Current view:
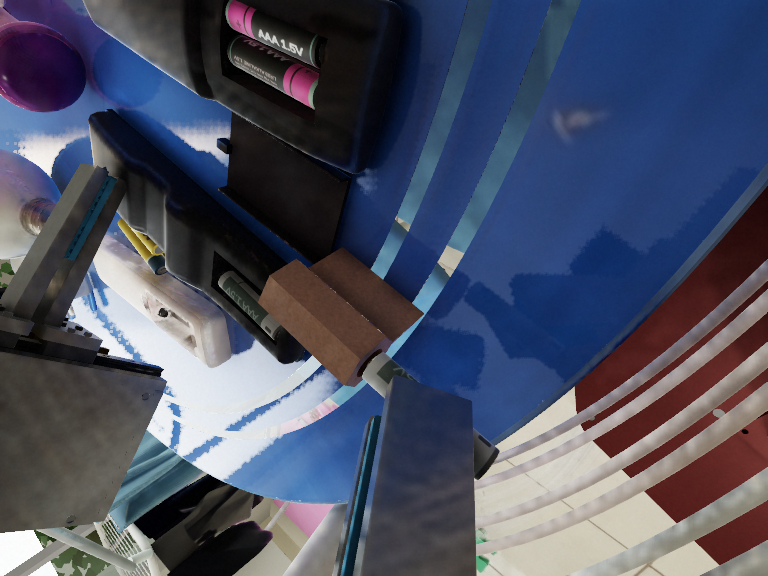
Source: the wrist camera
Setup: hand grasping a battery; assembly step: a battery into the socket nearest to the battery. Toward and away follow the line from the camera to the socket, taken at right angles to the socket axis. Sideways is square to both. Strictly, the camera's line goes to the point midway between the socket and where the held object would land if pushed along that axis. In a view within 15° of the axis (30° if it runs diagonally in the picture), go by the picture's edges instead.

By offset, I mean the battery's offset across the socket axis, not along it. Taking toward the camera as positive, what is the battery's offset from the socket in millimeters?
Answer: 7.4 mm
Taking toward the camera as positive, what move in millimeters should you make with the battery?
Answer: -7.4 mm
